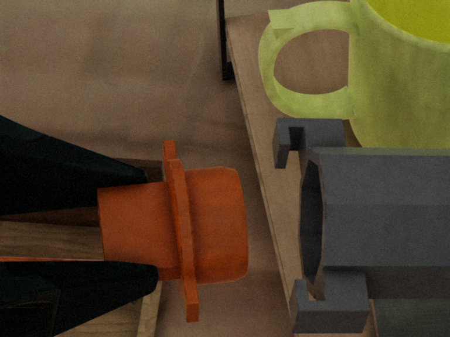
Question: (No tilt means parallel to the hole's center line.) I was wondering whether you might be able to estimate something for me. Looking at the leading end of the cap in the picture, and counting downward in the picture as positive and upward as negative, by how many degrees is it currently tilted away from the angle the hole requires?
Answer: -6°
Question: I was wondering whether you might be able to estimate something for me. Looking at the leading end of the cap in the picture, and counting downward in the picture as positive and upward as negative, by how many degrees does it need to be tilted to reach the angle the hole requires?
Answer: +6°
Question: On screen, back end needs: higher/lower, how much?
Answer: Higher, 6°
